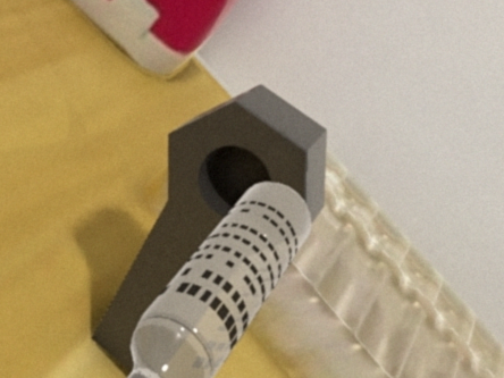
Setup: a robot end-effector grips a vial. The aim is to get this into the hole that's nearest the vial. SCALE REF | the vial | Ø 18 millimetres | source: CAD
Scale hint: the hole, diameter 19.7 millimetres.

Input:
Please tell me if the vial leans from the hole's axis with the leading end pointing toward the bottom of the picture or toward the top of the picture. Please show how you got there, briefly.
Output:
Leading end at [278, 211]
50 mm back along its center line: [177, 346]
If it were straight, that would be at [203, 302]
The difference has a component of 53.9 px toward the bottom of the picture
At about 4.94 px/mm, that's 53.9 / 4.94 = 10.9 mm
Its tail end leans asin(10.9 / 50) = 13° that way, so its leading end points toward the top of the picture
So: Up
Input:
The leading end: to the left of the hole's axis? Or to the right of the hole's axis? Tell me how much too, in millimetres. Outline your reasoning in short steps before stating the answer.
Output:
Leading end at [278, 211], hole at [234, 183]
Gap along the axis ≈ 7.9 mm
Pushed straight in, it lands at [287, 200]
Its miss has a component of 54.1 px to the right
Scale that way ≈ 3.86 px/mm
Offset = 54.1 / 3.86 = 14.0 mm
So: 14.0 mm right
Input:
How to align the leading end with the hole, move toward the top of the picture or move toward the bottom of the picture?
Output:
Up
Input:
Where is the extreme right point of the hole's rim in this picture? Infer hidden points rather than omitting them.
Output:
[271, 188]
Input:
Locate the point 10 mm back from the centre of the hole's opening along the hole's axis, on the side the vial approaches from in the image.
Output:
[220, 196]
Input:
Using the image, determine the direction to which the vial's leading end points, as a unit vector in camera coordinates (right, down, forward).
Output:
[0.46, -0.36, 0.81]
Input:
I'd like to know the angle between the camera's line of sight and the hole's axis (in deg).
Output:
27
